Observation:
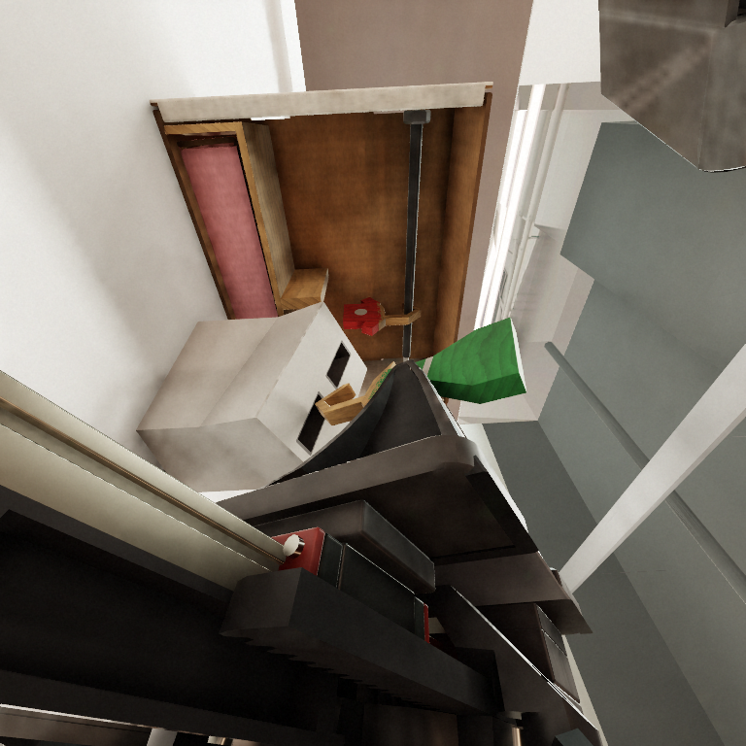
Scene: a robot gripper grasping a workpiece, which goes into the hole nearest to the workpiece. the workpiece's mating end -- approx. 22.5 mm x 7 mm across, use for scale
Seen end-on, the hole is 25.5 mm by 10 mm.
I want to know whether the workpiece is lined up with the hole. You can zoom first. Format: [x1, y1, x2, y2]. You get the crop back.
[270, 280, 510, 520]
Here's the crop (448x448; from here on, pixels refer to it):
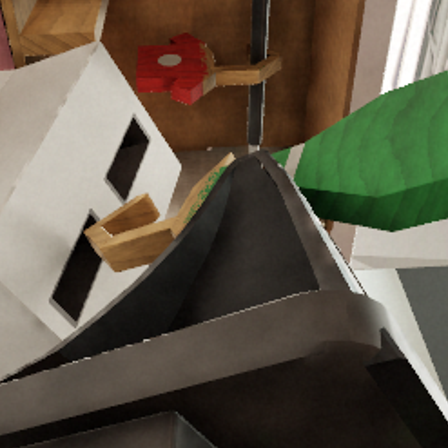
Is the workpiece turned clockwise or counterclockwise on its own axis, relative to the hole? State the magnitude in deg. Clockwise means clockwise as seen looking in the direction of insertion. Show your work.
Across its leading end, its midline runs from (83, 231) to (98, 254)
Matched to the hole, that would run from (82, 233) to (99, 251)
So it's rolled about 15° clockwise
Answer: Clockwise, 15°
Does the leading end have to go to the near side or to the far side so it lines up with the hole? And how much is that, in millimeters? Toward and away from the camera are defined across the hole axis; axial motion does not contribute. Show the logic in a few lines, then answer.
Leading end at (90, 242), hole at (83, 265)
Gap along the axis ≈ 3.1 mm
Pushed straight in, it lands at (80, 244)
Its miss has a component of 0.1 px to the far side
Scale that way ≈ 2.64 px/mm
Offset = 0.1 / 2.64 = 0.0 mm
Answer: 0.0 mm
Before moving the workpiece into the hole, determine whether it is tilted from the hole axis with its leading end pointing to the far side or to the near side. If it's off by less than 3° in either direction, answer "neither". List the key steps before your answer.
If it were straight, the workpiece would be seen about 52° from end-on
It's seen about 51° from end-on
Its back end leans 52 - 51 = 1° to the near side, so its leading end points to the far side
Answer: neither
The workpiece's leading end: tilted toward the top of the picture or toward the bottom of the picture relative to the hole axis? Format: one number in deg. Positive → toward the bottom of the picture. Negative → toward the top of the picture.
6
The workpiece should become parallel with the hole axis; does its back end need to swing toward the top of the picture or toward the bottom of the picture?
Down
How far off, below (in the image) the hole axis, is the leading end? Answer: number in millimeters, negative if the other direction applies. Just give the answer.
-5.1
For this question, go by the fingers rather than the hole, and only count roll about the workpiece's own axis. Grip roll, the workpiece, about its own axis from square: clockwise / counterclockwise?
Clockwise
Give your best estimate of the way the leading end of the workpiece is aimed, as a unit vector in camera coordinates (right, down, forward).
[-0.84, 0.29, 0.47]
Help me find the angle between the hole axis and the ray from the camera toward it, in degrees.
51°
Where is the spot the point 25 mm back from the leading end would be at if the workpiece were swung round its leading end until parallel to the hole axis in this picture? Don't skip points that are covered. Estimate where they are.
(180, 228)
